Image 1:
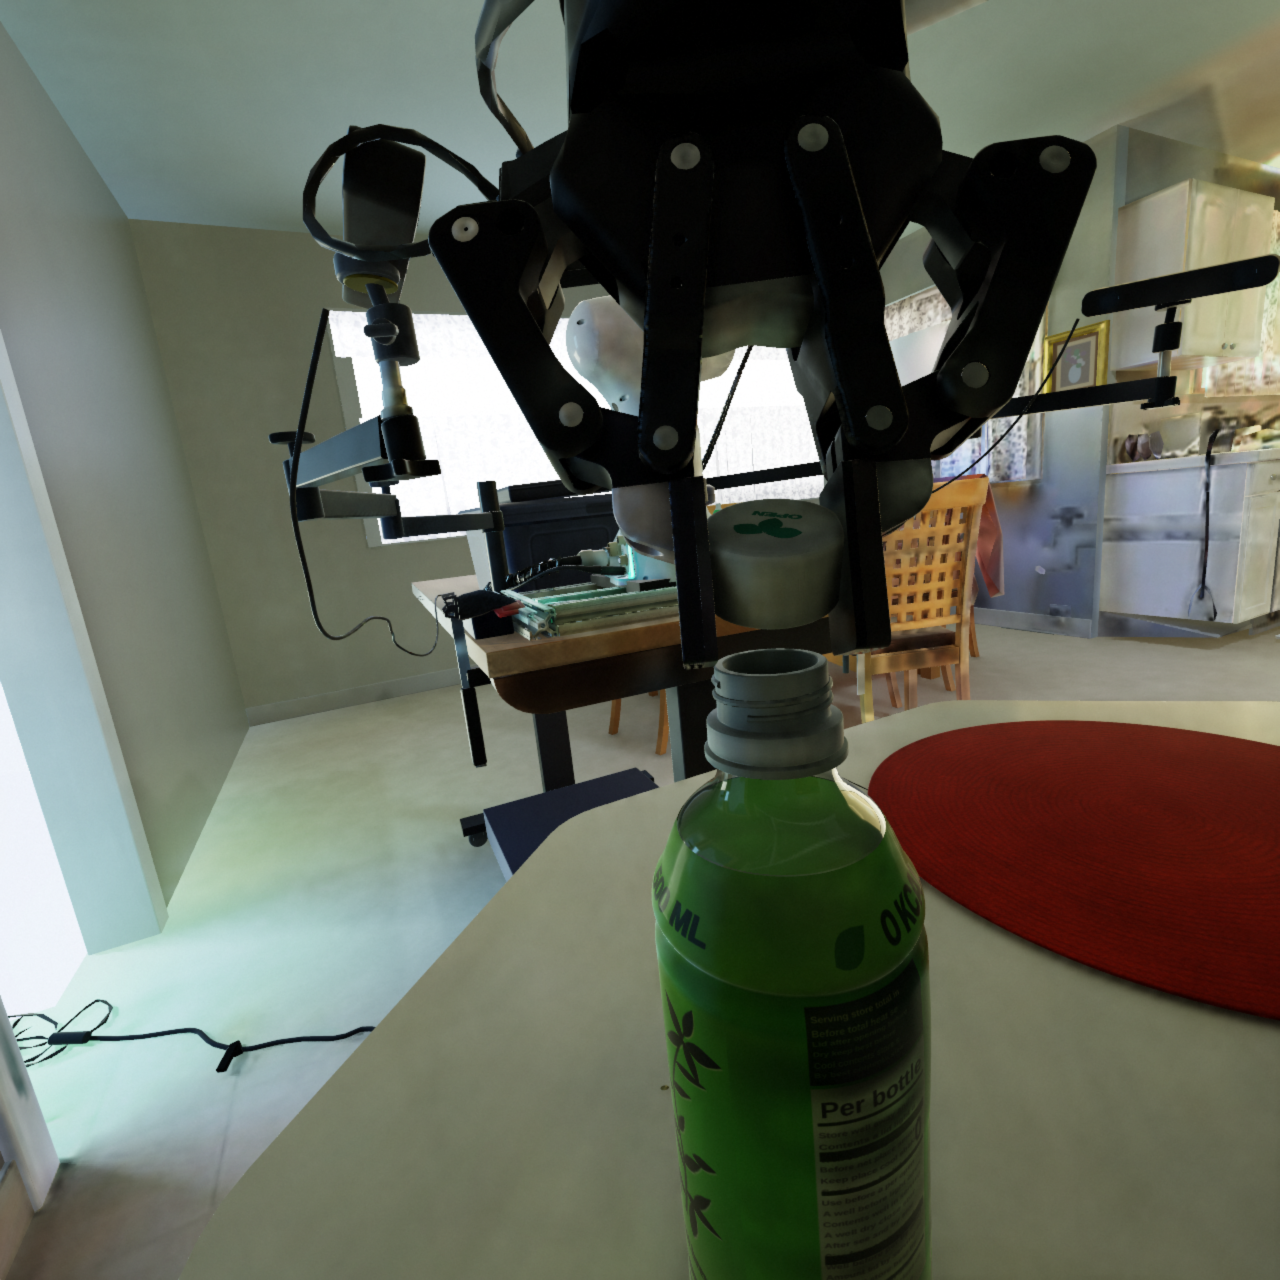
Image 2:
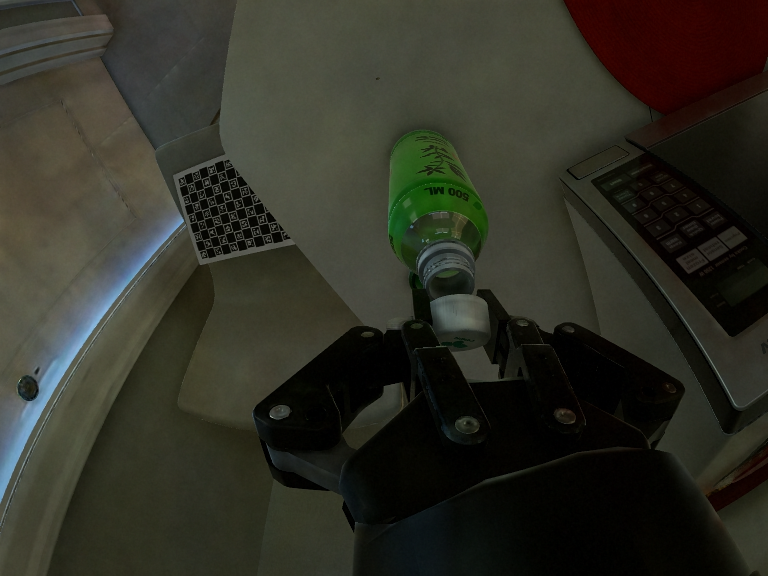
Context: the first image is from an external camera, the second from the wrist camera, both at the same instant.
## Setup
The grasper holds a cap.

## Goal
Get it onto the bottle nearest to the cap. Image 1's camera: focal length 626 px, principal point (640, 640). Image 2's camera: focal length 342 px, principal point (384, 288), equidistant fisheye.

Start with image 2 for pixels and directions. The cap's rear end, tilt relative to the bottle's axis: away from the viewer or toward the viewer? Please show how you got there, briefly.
If it were straight, the cap would be seen about 44° from end-on
It's seen about 65° from end-on
Its rear end leans 65 - 44 = 21° away from the viewer, so its leading end points toward the viewer
Final answer: Away

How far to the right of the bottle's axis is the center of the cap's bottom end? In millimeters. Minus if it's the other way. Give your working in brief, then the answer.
Leading end at (456, 307), bottle at (450, 287)
Gap along the axis ≈ 15.0 mm
Pushed straight on, it lands at (452, 287)
Its miss has a component of 2.0 px to the right
Scale that way ≈ 1.99 px/mm
Offset = 2.0 / 1.99 = 1.0 mm
Final answer: 1.0
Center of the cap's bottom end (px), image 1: (770, 595)
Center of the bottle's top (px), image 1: (769, 661)
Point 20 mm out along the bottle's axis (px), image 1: (764, 573)
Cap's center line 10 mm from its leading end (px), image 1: (770, 554)
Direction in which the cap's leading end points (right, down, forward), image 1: [0.11, 0.83, 0.55]
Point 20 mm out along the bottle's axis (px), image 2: (455, 315)
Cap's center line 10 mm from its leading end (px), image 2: (457, 327)
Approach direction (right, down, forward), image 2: [0.03, -0.63, 0.77]
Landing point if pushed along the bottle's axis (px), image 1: (773, 660)

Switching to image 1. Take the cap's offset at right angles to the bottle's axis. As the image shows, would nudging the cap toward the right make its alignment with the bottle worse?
Yes

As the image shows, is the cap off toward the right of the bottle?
Yes
